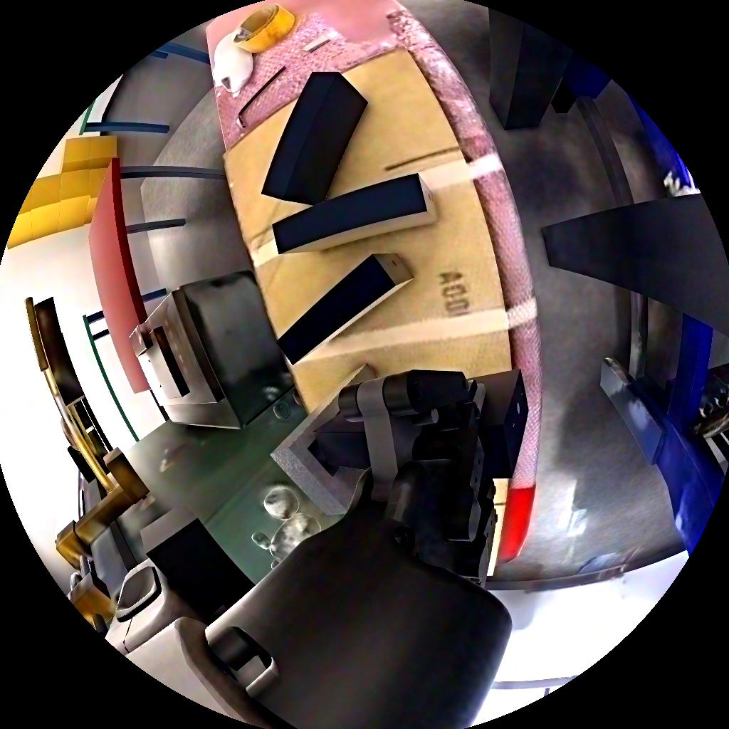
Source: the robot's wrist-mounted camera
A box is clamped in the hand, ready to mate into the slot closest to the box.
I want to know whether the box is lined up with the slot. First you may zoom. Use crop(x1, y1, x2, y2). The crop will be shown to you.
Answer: crop(250, 200, 620, 570)
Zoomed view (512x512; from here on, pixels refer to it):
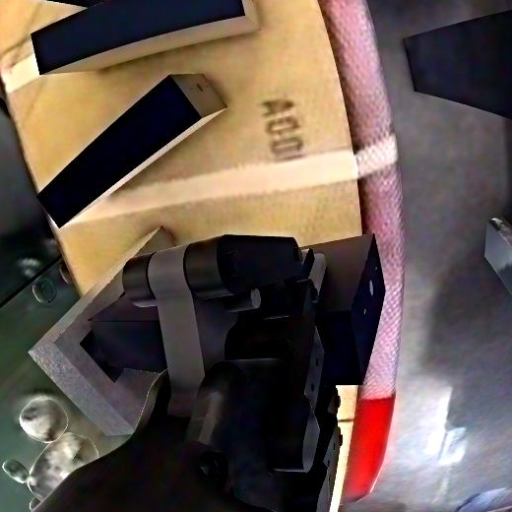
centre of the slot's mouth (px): [124, 328]
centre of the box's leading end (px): [137, 314]
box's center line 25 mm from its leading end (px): [163, 314]
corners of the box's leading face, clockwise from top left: [86, 320], [161, 269], [177, 309], [108, 366]
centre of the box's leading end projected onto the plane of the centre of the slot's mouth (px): [122, 320]
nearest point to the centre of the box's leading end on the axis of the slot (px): [138, 322]

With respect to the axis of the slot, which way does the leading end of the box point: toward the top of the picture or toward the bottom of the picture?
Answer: up

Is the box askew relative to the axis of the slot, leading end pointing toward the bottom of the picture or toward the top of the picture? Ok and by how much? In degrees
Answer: 14.9 deg up

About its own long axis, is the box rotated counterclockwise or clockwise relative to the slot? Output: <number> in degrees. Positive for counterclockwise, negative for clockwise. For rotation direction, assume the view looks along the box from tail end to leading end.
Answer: -8.9

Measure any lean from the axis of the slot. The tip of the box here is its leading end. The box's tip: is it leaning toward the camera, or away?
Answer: away

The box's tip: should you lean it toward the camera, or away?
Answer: toward

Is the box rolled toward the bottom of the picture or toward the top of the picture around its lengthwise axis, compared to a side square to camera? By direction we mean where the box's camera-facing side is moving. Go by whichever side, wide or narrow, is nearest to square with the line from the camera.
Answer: down

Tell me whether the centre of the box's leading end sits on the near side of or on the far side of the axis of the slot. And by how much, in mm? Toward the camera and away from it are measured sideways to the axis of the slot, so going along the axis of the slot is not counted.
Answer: 1.4 mm to the far side
